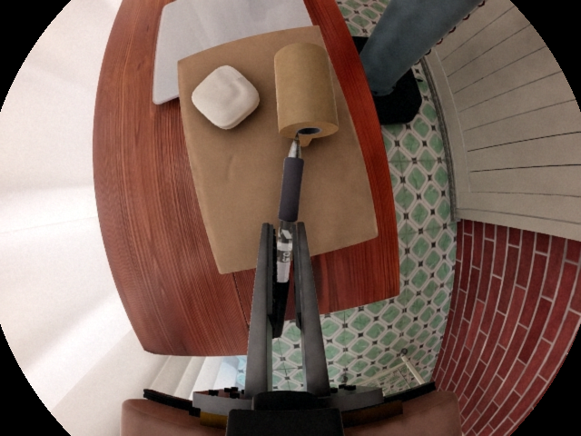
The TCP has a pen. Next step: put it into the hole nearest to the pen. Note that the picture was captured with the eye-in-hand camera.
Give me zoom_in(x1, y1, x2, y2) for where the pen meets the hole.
zoom_in(250, 100, 350, 200)
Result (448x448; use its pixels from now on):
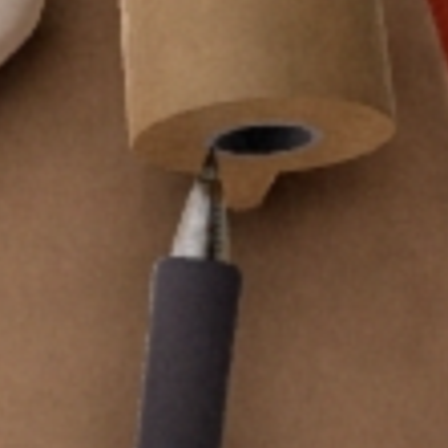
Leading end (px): (212, 145)
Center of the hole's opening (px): (263, 140)
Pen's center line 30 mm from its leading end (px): (187, 366)
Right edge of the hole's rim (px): (312, 137)
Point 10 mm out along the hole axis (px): (269, 211)
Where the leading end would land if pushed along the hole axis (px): (212, 141)
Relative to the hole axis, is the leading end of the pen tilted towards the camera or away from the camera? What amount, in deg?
Towards, 3.5°
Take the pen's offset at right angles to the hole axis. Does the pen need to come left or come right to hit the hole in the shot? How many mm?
Right, 6.8 mm
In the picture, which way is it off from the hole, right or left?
left
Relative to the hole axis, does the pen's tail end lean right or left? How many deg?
Left, 10.8°
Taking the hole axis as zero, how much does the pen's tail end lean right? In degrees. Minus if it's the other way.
-10.8
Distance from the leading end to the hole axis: 7.0 mm
